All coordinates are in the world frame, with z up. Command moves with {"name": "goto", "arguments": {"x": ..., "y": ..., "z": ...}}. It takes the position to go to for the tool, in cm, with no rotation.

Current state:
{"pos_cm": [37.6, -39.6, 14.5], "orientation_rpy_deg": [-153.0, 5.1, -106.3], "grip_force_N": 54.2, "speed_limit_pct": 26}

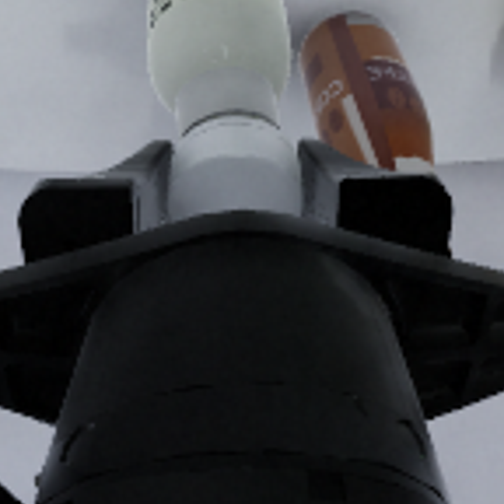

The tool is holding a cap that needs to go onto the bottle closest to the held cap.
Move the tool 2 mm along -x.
{"name": "goto", "arguments": {"x": 37.4, "y": -39.6, "z": 14.5}}
